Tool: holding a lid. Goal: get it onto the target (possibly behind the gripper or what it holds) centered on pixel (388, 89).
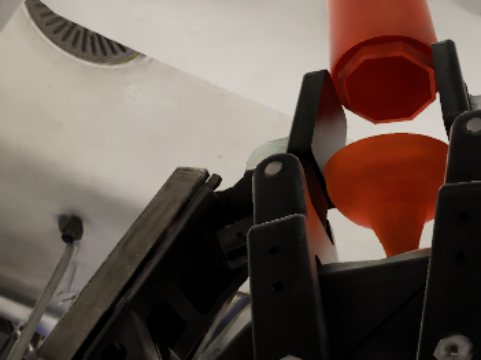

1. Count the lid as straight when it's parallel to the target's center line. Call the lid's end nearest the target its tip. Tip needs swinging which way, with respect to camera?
Away from the camera.

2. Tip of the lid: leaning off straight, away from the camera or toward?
Toward
